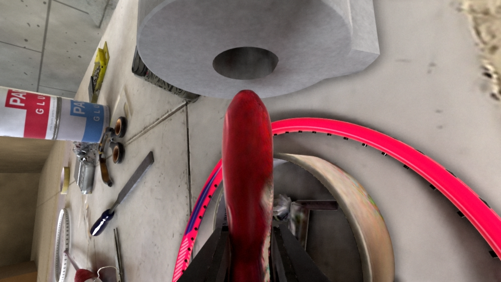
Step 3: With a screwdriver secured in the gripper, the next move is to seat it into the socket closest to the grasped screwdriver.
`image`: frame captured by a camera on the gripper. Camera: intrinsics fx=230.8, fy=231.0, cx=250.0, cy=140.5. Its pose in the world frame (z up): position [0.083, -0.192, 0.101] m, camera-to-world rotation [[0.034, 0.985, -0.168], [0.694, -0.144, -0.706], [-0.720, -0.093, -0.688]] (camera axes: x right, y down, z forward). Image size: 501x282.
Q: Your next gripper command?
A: Swing the screwdriver's rear end 3 deg to the near side, pivoting on its leading end. Shift the screwdriver 6 mm to the near side. Then guide it straight in.

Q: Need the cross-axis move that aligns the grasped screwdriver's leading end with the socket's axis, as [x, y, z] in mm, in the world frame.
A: [0.0, 4.5, 3.9]

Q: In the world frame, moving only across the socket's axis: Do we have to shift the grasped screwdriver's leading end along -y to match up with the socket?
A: no

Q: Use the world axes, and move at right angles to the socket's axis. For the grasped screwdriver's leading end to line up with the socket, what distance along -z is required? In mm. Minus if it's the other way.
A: -4

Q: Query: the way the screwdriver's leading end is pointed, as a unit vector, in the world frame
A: [-1.00, 0.04, 0.03]

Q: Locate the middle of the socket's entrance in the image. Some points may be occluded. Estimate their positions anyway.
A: (246, 65)

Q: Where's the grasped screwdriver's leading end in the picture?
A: (246, 91)

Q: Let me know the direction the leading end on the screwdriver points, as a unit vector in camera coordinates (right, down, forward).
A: [-0.03, -0.99, 0.12]

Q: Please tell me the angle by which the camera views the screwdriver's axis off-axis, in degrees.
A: 71 deg

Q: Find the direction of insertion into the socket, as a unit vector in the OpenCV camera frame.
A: [-0.03, -0.99, 0.17]

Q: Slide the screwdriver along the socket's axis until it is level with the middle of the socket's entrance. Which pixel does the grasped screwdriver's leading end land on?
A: (245, 72)
